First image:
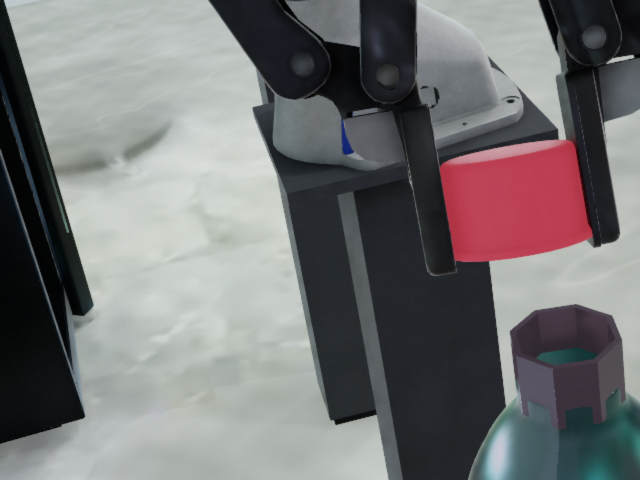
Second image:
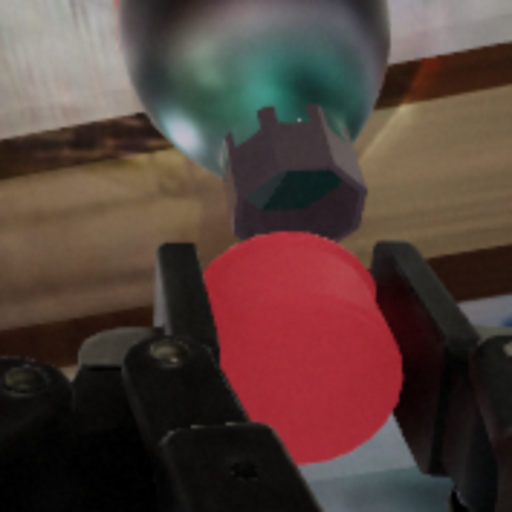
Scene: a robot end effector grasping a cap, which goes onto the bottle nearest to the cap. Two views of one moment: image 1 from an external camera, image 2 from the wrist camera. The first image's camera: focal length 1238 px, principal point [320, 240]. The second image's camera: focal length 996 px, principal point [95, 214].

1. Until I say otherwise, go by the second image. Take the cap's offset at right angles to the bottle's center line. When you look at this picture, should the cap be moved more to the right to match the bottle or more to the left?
right

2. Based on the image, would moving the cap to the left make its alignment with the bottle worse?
Yes

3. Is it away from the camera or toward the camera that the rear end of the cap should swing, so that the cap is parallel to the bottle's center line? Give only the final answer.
Away

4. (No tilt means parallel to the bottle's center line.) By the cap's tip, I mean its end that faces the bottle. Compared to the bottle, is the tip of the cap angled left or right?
Left.

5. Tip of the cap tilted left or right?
Left
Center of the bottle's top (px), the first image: [564, 334]
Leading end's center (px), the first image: [521, 244]
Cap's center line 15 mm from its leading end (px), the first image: [510, 178]
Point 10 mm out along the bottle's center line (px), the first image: [561, 298]
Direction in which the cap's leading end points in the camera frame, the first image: [0.19, 0.97, 0.13]
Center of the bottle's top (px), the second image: [298, 213]
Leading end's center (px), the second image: [281, 319]
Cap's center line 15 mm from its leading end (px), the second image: [297, 366]
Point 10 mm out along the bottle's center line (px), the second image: [309, 251]
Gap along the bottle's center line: 25.6 mm
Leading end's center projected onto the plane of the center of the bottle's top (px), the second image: [257, 214]
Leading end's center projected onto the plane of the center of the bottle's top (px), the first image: [530, 339]
